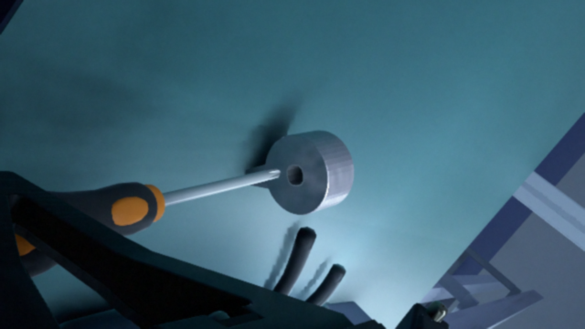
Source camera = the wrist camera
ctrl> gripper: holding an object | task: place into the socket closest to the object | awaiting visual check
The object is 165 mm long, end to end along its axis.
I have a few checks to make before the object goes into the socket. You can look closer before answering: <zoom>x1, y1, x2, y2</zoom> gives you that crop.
<zoom>230, 120, 340, 230</zoom>
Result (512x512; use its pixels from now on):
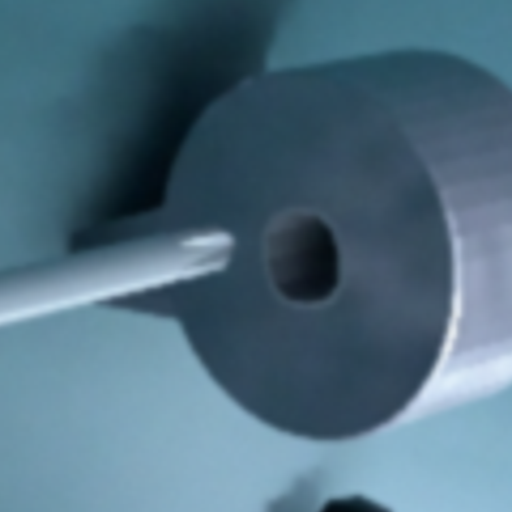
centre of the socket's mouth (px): [302, 258]
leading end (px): [228, 243]
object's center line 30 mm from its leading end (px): [44, 286]
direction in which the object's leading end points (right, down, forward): [0.47, -0.10, 0.88]
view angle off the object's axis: 30°
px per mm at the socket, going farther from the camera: 8.8
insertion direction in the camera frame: [0.62, -0.15, 0.77]
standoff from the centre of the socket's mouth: 2 mm
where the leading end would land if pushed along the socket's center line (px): [241, 240]
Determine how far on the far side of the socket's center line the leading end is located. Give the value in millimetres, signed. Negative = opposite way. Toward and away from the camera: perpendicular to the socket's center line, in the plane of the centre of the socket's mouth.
6
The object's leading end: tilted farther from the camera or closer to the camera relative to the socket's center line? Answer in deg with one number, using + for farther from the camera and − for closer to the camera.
11
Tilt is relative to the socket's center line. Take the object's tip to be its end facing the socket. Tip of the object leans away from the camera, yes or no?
Yes
